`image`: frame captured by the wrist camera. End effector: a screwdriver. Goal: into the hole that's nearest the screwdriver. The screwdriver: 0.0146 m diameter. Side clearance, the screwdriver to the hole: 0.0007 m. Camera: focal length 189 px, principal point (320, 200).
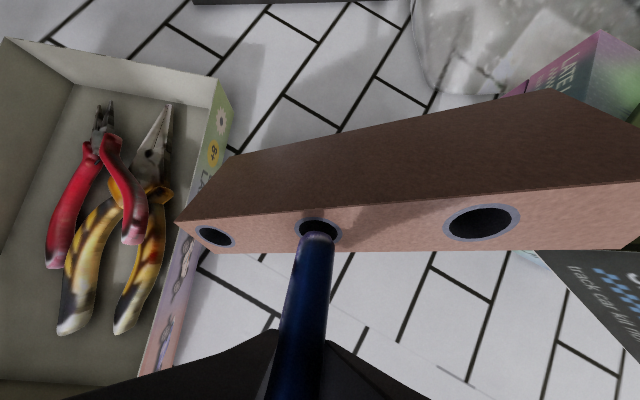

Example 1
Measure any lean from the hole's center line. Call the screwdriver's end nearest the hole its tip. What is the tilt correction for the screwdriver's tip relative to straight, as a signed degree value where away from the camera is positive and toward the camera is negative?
+5°
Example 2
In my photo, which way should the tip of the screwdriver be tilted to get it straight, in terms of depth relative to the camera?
Away from the camera
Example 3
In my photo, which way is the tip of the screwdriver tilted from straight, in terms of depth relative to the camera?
Toward the camera
